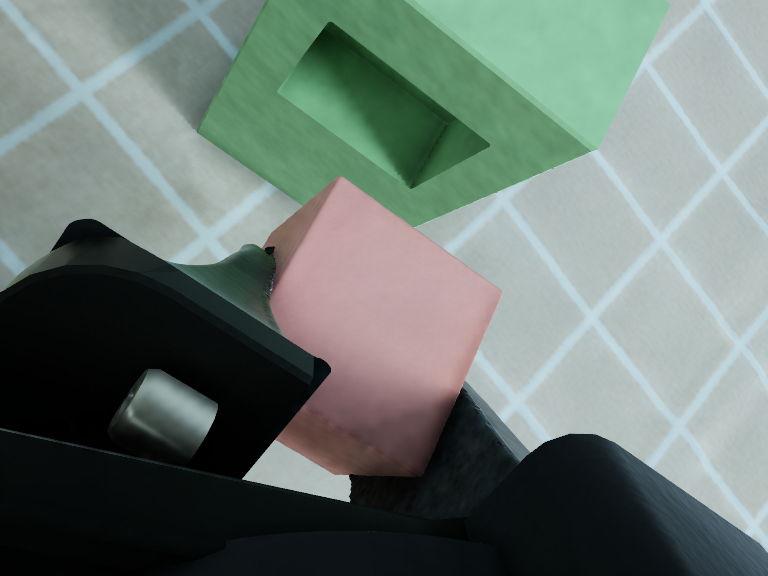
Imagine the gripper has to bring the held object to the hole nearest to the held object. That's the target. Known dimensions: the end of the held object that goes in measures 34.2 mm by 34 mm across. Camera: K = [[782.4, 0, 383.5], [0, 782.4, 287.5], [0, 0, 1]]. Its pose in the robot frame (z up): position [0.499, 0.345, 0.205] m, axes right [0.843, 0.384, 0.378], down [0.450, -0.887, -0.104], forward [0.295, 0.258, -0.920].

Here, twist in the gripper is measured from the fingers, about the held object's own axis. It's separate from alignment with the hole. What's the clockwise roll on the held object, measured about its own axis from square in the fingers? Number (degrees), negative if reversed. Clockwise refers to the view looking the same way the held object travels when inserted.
-1.0

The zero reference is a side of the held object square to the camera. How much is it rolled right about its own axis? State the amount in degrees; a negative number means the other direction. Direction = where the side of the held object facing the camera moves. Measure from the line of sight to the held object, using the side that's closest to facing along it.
15.8

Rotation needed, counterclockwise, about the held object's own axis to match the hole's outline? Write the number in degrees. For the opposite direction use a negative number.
0.5

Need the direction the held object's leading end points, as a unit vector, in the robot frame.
[0.11, 0.99, -0.11]

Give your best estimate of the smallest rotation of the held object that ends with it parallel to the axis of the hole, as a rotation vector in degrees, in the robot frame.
[6, -1, 0]

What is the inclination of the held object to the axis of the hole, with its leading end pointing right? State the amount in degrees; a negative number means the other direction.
-1.2

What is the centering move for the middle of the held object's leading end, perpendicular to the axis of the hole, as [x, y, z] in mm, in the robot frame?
[-12.9, 1.4, -7.3]

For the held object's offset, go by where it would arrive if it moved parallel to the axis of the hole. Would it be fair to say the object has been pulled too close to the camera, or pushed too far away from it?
pulled

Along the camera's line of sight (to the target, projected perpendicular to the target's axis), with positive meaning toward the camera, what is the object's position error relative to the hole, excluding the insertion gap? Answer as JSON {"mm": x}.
{"mm": 4.5}

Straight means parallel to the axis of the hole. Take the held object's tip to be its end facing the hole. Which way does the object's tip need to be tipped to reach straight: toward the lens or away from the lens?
Toward the lens, by 6.4°.

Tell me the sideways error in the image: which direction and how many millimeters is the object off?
Right, 14.2 mm

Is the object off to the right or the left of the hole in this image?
The right

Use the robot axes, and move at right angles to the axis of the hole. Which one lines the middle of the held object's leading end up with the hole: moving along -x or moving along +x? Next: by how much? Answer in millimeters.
12.9 mm -x
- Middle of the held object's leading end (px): (380, 258)
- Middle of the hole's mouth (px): (375, 116)
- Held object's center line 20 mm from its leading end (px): (330, 352)
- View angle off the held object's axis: 65.2°
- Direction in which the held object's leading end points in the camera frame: [0.43, -0.82, 0.39]
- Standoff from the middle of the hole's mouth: 25.8 mm
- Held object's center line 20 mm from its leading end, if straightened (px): (325, 353)
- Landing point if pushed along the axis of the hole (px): (444, 145)
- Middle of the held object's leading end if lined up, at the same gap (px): (309, 224)
